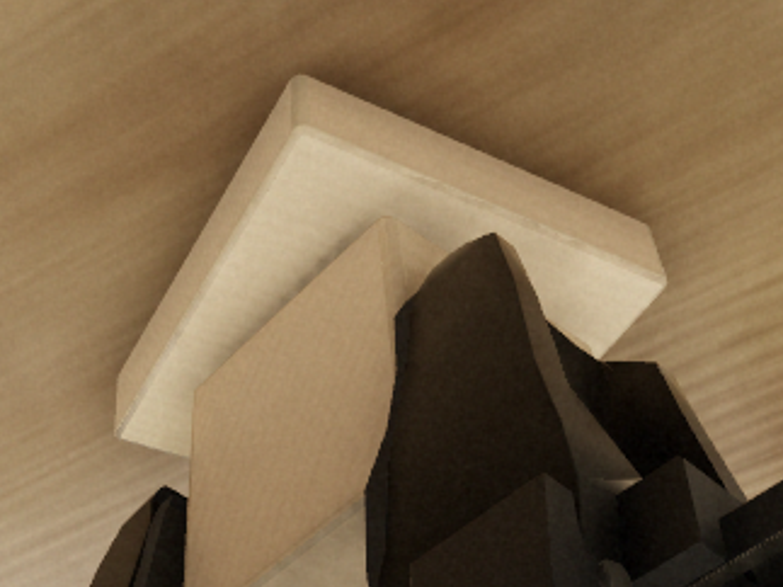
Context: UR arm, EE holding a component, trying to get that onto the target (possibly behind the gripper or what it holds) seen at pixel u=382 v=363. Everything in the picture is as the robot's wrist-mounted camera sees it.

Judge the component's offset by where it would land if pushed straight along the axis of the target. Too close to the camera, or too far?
Too close.
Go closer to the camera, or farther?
Farther.
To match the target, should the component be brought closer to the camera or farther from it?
Farther
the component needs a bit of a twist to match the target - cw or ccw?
ccw
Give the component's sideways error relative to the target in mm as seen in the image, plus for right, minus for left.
+0.9 mm
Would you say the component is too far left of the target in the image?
No
